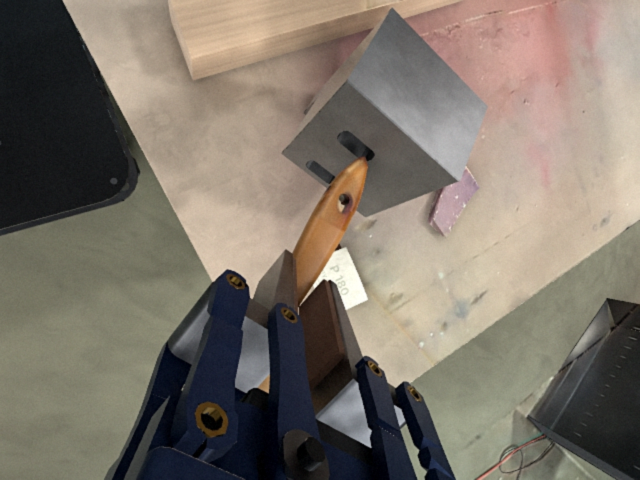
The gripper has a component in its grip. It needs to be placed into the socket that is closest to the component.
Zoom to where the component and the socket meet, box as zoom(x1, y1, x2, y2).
zoom(310, 90, 480, 260)
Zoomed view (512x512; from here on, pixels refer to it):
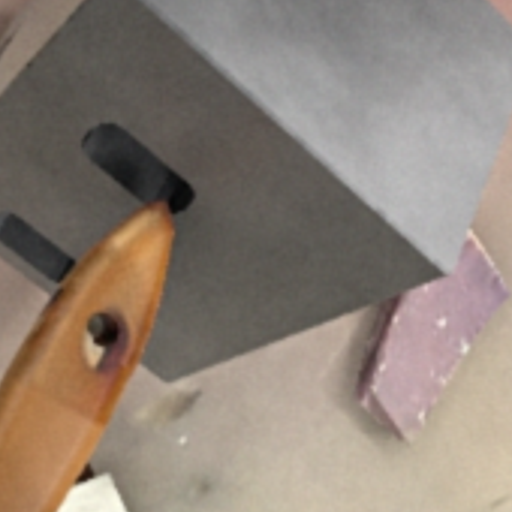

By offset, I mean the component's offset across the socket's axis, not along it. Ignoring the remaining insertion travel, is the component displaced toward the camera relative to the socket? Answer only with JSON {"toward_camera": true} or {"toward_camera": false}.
{"toward_camera": false}

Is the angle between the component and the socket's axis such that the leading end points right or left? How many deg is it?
Right, 1°

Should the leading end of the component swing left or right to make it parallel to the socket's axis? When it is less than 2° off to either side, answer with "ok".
ok

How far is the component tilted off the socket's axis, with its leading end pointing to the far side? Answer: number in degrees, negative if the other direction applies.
-1

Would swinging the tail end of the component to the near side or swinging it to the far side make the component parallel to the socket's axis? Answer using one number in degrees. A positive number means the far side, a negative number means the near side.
-1
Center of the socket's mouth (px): [137, 170]
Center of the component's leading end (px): [161, 204]
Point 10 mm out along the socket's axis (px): [116, 209]
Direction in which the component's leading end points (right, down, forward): [0.45, -0.83, 0.35]
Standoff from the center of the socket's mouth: 2.4 mm
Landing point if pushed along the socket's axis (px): [166, 195]
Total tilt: 2°
